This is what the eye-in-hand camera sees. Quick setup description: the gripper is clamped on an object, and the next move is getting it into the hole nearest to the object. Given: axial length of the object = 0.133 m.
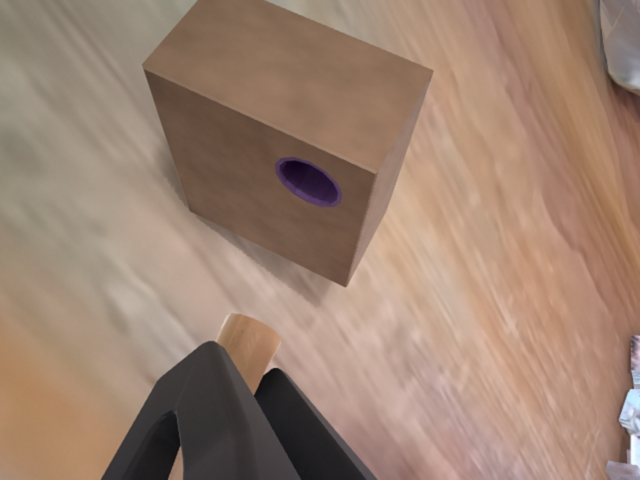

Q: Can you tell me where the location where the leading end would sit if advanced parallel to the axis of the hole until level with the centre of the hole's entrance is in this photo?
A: (331, 196)
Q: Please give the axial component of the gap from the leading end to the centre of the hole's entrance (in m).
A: 0.0343
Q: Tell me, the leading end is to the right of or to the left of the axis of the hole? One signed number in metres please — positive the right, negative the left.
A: 0.0059
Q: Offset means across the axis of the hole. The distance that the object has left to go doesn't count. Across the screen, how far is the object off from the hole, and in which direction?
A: 5.9 mm to the right
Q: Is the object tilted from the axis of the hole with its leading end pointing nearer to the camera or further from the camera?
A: Further
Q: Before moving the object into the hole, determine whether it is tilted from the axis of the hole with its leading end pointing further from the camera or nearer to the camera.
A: Further
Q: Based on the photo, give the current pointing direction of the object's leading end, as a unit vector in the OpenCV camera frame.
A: [0.38, -0.79, 0.48]
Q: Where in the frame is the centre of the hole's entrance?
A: (308, 183)
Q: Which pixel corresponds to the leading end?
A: (253, 329)
